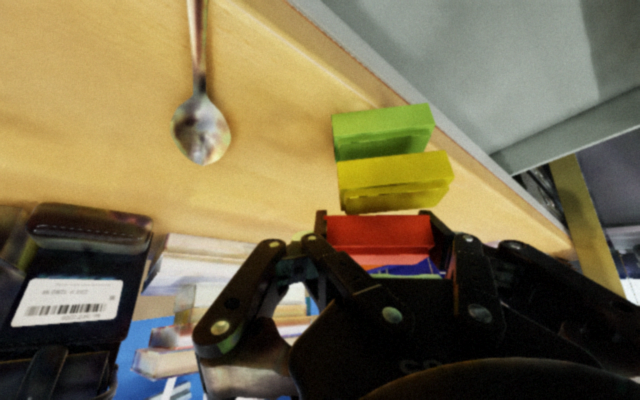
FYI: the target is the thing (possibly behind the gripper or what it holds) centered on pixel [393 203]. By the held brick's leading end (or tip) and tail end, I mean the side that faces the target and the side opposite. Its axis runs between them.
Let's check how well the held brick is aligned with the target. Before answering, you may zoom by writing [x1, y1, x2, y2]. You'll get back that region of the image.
[300, 130, 510, 340]
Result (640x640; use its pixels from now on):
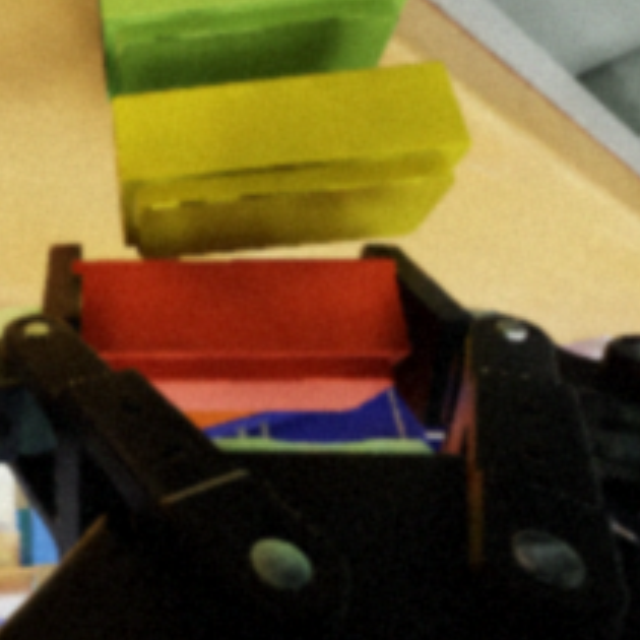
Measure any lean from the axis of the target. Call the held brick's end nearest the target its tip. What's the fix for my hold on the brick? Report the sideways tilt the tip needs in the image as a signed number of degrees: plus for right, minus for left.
-3°
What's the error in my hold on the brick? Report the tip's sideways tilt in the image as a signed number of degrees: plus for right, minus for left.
3°
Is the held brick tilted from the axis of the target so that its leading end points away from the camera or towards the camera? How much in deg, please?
away, 1 deg
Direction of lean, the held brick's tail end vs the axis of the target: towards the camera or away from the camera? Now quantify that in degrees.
towards, 1 deg
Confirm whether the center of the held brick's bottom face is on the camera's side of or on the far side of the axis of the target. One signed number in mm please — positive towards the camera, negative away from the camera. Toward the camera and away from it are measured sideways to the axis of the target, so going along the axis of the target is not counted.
-14.7
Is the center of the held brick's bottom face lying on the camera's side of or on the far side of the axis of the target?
far side
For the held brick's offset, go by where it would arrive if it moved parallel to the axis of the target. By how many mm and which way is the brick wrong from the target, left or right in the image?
15.6 mm left
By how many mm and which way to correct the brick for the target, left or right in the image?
15.6 mm right
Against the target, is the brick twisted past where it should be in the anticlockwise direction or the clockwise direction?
clockwise
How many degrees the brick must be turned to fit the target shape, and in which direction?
5° counterclockwise
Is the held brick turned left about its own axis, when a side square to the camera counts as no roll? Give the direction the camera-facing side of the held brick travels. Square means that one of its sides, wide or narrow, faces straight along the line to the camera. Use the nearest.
no
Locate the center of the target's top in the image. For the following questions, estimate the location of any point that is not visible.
(285, 223)
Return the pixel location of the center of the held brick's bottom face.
(218, 287)
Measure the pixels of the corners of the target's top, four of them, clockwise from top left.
(137, 208), (463, 175), (413, 236), (137, 262)
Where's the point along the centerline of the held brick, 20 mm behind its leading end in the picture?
(228, 378)
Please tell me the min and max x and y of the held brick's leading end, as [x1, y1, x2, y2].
[71, 257, 394, 312]
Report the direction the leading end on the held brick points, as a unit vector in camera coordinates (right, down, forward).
[0.00, -0.89, 0.45]
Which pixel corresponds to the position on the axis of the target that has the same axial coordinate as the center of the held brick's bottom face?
(291, 250)
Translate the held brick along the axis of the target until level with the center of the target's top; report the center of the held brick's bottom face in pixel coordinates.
(214, 262)
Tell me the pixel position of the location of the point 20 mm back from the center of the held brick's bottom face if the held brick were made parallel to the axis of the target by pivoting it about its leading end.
(234, 378)
